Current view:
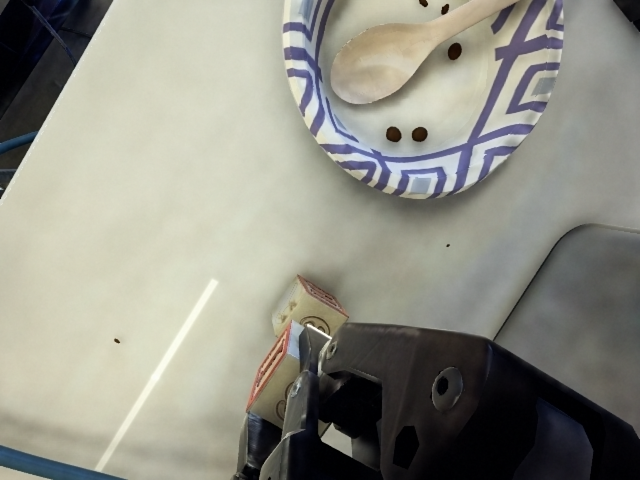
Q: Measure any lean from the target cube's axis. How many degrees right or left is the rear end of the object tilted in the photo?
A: 10° left.

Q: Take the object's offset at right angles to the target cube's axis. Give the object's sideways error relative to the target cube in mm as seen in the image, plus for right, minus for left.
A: -11.0 mm

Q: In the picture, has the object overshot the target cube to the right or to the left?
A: It has overshot to the left.

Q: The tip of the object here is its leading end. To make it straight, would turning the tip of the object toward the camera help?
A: Yes

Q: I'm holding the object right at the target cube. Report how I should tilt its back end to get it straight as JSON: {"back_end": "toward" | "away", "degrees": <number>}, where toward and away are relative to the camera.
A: {"back_end": "away", "degrees": 5}

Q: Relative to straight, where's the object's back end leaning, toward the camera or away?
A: It's leaning toward the camera.
